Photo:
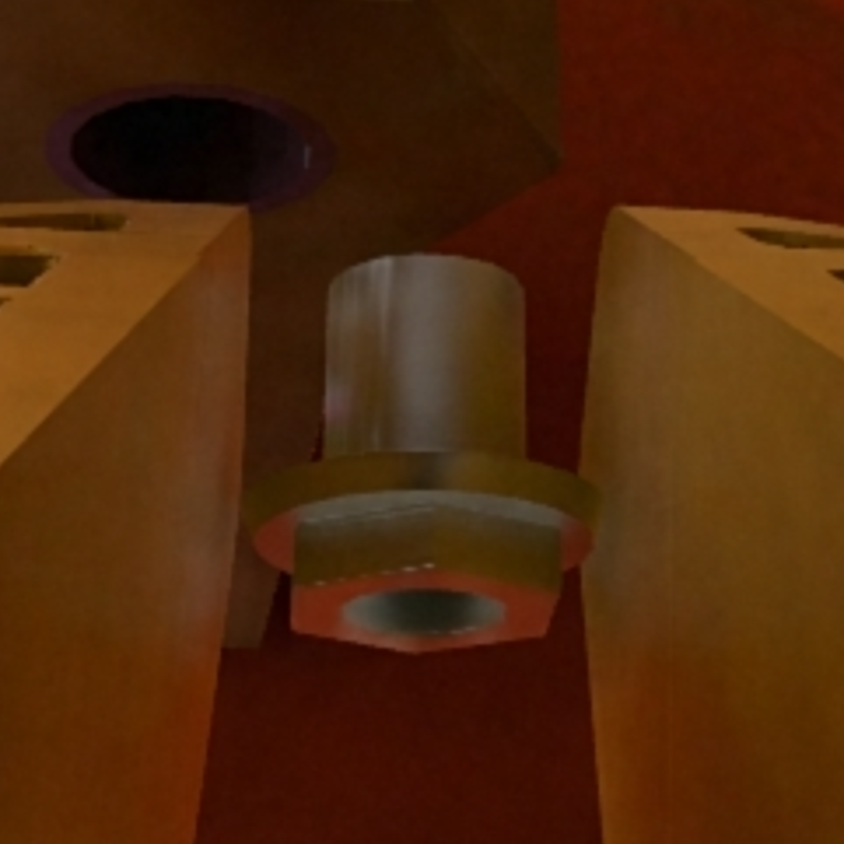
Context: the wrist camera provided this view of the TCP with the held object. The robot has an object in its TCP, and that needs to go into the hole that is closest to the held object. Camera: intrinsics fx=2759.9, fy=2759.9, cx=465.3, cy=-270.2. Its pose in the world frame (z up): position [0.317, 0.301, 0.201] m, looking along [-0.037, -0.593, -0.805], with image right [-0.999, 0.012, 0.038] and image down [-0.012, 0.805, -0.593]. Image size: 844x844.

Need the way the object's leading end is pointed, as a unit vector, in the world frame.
[-0.01, -1.00, 0.05]
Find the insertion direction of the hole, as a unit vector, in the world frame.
[0.00, -1.00, 0.00]
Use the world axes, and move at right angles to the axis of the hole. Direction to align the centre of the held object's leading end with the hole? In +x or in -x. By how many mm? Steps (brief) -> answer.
Move right ≈ -9.9 mm, along [-1.00, 0.00, -0.02]
Move away from the camera ≈ 0.1 mm, along [0.02, 0.00, -1.00]
x: -9.9 × -1.0 + 0.1 × 0.02 = 9.9 mm
Answer: +x, 9.9 mm
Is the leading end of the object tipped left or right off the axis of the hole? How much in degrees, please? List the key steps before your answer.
Leading end at [425, 292]
10 mm back along its center line: [424, 536]
If it were straight, that would be at [426, 532]
The difference has a component of 1.8 px left
At about 25.84 px/mm, that's 1.8 / 25.84 = 0.1 mm
Its back end leans asin(0.1 / 10) = 1° that way, so its leading end points right
Answer: Right, 1°
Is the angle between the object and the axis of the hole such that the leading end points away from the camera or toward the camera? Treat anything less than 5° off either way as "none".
none
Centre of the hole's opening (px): [190, 154]
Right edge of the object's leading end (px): [523, 294]
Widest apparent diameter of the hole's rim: 240 px
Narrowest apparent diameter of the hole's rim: 111 px
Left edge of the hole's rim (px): [68, 152]
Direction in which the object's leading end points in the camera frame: [0.00, -0.84, 0.55]
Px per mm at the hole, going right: 24.0
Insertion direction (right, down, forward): [-0.01, -0.81, 0.59]
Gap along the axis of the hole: 6.1 mm
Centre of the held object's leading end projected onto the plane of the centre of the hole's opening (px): [425, 157]
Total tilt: 3°
